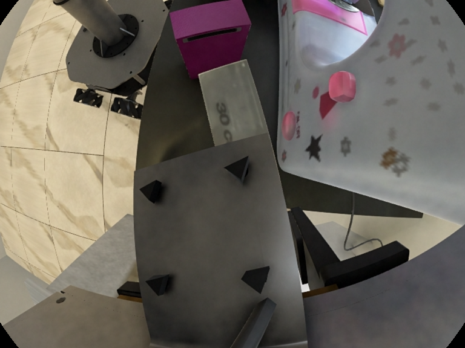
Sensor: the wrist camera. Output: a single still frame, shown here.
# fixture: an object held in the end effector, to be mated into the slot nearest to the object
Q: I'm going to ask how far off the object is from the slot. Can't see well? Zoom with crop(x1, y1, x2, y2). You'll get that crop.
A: crop(130, 0, 300, 170)
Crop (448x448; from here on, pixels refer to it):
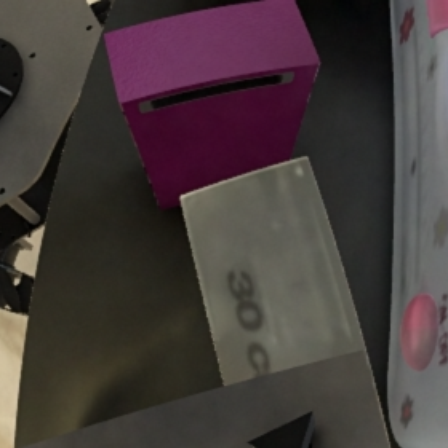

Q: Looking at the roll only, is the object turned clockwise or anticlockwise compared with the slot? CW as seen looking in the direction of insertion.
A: anticlockwise

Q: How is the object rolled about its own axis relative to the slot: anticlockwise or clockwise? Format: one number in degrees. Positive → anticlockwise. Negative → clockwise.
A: 13.9

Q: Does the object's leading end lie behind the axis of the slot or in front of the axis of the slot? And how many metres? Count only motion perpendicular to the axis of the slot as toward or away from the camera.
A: 0.0039 m in front

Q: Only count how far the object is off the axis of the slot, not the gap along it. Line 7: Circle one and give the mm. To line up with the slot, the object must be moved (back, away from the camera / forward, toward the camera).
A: Back, away from the camera, 3.9 mm

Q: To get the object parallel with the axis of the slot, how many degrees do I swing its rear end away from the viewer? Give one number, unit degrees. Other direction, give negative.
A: 7.5

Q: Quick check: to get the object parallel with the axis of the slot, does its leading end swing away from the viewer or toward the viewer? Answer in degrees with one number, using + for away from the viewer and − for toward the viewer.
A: -7.5

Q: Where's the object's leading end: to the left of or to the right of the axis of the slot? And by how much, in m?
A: 0.0001 m left

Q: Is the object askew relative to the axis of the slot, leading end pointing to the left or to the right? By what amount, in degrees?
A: 0.4° right

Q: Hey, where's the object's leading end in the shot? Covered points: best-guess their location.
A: (242, 175)

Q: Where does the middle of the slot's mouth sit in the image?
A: (217, 89)

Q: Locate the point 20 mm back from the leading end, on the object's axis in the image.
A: (260, 238)

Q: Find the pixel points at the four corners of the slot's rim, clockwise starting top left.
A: (149, 101), (283, 73), (281, 83), (151, 110)

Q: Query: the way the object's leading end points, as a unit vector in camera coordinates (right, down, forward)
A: [-0.24, -0.97, -0.04]

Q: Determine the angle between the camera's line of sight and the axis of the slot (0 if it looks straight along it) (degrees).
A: 57.1

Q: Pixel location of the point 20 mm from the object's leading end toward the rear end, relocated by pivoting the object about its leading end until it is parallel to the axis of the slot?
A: (261, 241)

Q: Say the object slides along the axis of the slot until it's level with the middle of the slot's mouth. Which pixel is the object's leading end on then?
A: (214, 83)
